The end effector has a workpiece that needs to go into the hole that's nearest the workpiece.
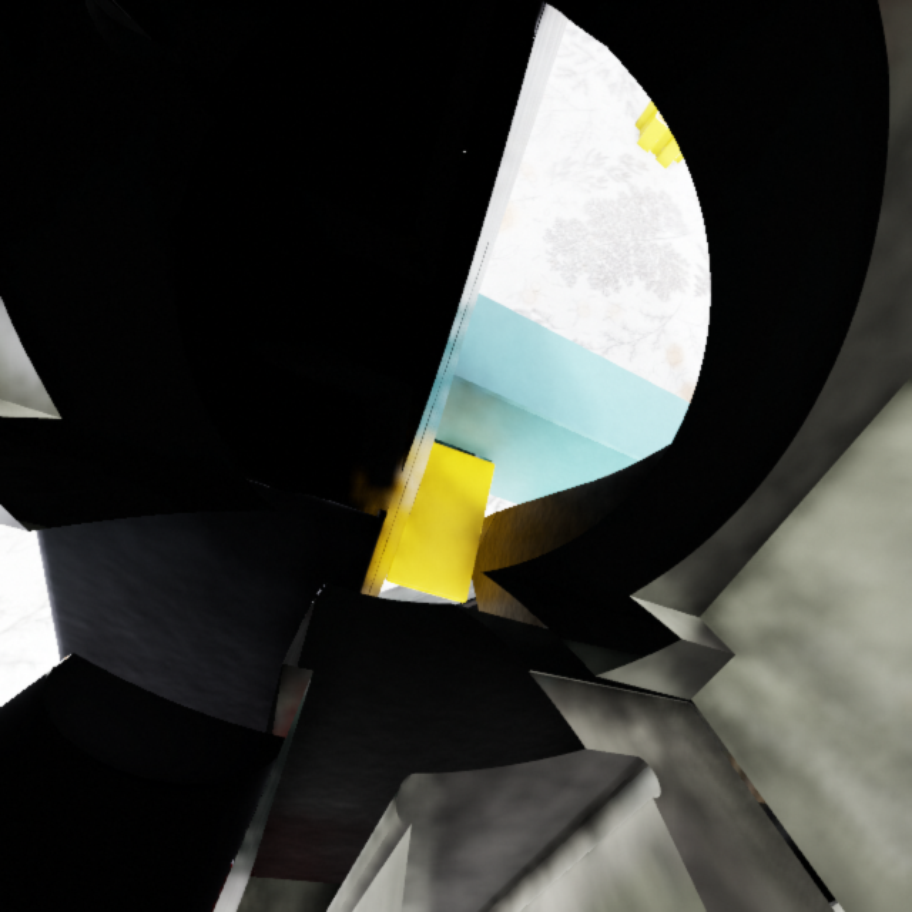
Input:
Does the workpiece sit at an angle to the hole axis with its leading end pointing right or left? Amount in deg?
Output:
1° right

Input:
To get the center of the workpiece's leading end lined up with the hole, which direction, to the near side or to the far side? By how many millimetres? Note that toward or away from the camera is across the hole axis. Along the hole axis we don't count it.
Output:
4.1 mm to the far side

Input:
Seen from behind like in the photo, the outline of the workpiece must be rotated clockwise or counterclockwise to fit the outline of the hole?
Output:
clockwise

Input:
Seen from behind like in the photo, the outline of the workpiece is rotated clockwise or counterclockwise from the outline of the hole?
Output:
counterclockwise

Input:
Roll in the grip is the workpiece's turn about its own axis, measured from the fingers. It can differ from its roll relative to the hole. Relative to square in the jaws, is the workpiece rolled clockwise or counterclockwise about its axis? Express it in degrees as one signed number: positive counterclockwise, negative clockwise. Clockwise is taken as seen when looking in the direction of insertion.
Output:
1

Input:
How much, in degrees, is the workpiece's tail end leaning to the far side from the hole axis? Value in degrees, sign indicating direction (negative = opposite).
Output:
2

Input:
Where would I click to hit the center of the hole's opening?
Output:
(452, 460)

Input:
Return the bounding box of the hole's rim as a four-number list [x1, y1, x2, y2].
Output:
[417, 436, 492, 479]

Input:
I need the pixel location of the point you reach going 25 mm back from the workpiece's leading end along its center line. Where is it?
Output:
(440, 519)

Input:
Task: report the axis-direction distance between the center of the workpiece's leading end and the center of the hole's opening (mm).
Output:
2.6

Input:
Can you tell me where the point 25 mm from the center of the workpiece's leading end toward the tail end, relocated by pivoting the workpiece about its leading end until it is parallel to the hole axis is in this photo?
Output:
(441, 519)

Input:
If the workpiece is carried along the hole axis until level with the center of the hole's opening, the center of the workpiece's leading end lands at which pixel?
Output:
(458, 457)
